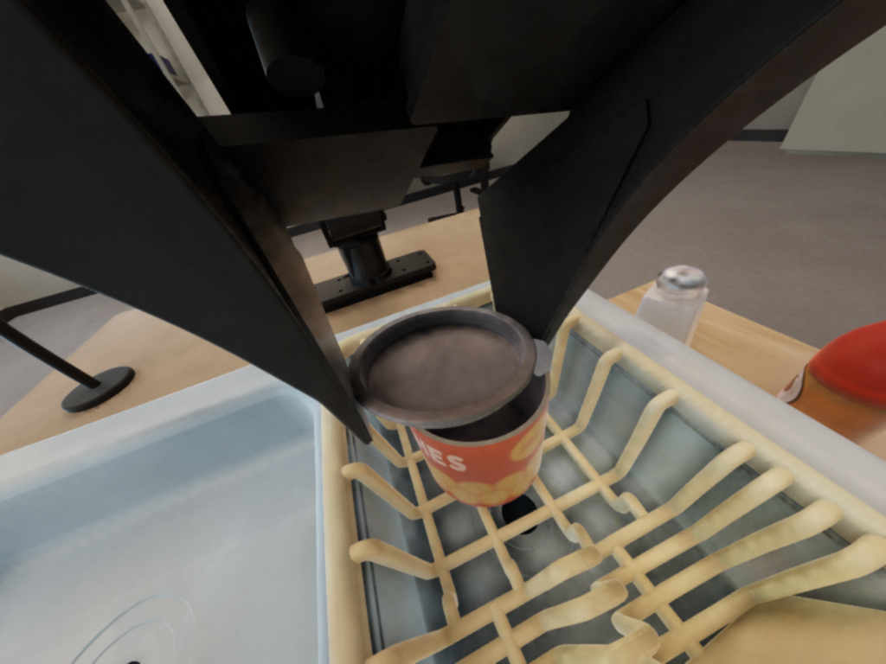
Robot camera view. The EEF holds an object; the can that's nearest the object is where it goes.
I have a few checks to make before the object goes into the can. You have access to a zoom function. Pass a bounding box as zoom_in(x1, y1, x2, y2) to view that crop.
zoom_in(280, 210, 670, 600)
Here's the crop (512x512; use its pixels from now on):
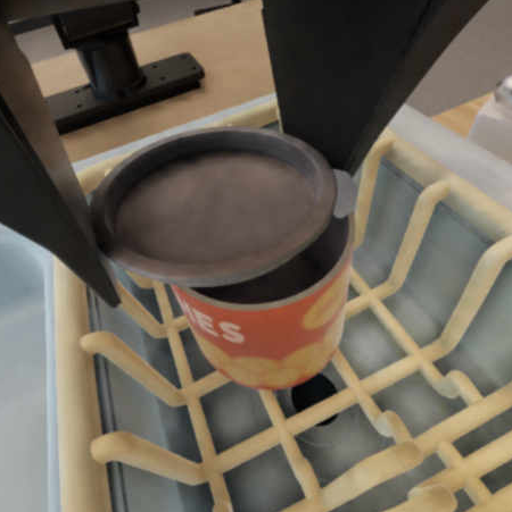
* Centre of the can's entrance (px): (250, 218)
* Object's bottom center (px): (214, 205)
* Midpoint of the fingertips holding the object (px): (226, 254)
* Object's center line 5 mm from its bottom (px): (211, 191)
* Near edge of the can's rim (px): (272, 304)
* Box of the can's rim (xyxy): [160, 158, 348, 306]
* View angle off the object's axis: 51°
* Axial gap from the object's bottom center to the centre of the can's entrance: 13.3 mm
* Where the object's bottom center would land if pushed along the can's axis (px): (221, 234)
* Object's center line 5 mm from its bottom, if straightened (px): (211, 192)
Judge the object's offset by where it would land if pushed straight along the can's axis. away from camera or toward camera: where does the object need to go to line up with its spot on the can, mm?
away from camera, 3.9 mm
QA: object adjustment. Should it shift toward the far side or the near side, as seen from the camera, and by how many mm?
Far side, 3.9 mm
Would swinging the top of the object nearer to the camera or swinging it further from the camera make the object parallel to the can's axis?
Nearer
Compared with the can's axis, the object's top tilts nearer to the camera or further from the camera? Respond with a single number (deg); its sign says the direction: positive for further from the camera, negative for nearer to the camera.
7
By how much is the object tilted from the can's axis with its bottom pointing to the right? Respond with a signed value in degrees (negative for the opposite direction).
-3
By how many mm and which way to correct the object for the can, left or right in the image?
9.9 mm right
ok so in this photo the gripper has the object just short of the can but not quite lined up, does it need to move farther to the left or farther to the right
farther to the right
